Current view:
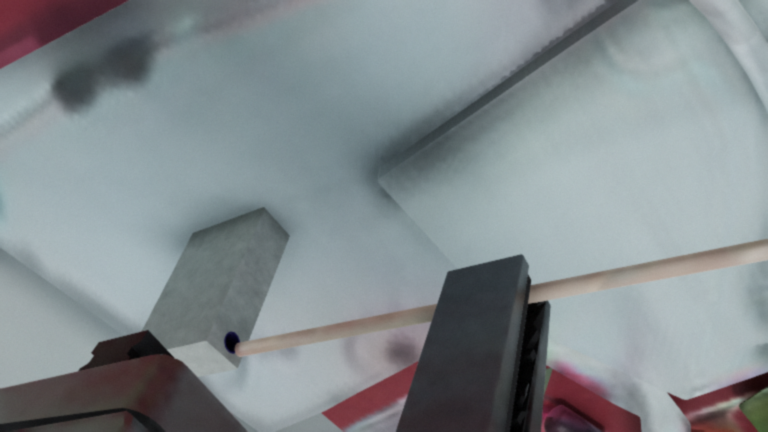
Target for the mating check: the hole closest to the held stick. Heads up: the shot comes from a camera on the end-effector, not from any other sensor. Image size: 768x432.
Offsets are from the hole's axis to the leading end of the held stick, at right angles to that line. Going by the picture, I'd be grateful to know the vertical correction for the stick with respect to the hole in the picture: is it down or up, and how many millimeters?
Up, 2.5 mm
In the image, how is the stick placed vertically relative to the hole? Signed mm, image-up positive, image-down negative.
-2.5 mm
